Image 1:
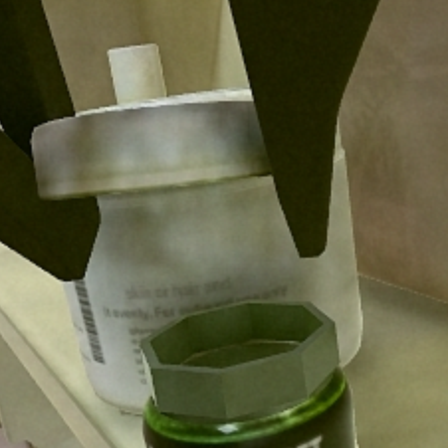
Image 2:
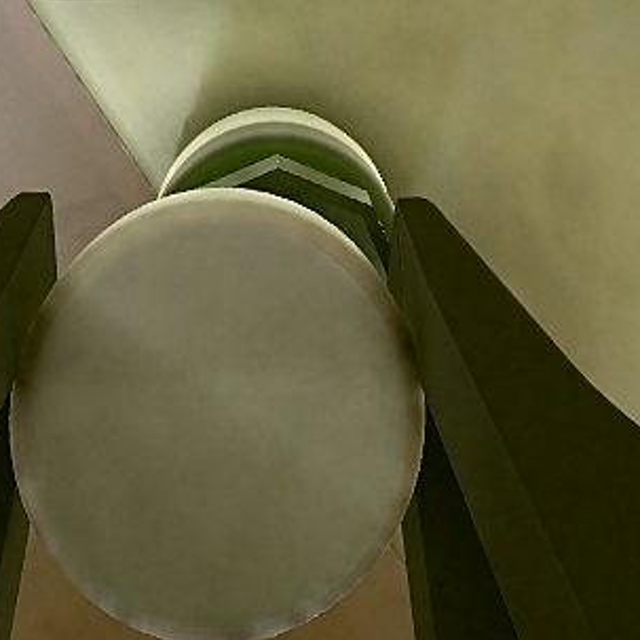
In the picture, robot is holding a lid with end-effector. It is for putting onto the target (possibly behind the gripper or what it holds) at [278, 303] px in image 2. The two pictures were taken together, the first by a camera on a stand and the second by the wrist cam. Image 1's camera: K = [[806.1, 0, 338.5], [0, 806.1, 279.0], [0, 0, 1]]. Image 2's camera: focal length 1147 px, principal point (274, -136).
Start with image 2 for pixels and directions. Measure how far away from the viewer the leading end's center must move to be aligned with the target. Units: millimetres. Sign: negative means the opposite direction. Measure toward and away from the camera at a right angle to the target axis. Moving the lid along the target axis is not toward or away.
0.4
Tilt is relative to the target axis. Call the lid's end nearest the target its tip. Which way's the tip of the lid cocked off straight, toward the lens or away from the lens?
Away
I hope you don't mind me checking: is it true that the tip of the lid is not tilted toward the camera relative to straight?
Yes
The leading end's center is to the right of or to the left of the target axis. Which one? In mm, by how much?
left, 5.5 mm
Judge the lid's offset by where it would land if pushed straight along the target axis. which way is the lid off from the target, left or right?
left
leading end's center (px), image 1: (170, 186)
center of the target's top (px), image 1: (236, 332)
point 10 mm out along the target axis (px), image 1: (224, 263)
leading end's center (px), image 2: (220, 388)
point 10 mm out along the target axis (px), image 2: (281, 340)
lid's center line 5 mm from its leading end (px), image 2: (219, 404)
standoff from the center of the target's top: 21.1 mm
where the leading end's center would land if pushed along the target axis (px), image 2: (225, 300)
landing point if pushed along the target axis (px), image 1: (197, 335)
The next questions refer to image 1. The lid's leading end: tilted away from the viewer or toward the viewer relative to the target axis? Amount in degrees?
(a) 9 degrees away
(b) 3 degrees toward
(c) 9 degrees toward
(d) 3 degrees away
c
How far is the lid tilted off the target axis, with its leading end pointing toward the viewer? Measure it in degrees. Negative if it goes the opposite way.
9
